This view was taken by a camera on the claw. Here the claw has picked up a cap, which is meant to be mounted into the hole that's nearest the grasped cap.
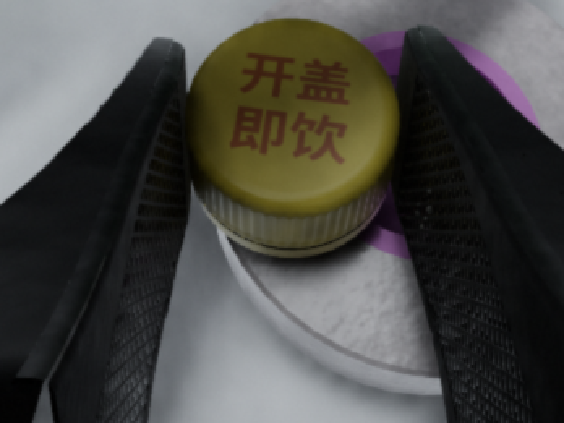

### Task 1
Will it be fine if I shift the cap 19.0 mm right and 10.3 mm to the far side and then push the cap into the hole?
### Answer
Yes. It's already straight, so go ahead.
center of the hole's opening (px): (420, 135)
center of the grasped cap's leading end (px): (290, 155)
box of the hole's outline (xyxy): [319, 46, 524, 239]
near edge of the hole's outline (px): (403, 235)
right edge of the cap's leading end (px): (389, 181)
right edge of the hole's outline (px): (523, 162)
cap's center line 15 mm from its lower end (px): (292, 111)
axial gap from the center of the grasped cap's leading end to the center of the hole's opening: 3.7 mm
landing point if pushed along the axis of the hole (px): (289, 164)
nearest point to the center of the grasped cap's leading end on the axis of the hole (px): (424, 126)
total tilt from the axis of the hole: 1°
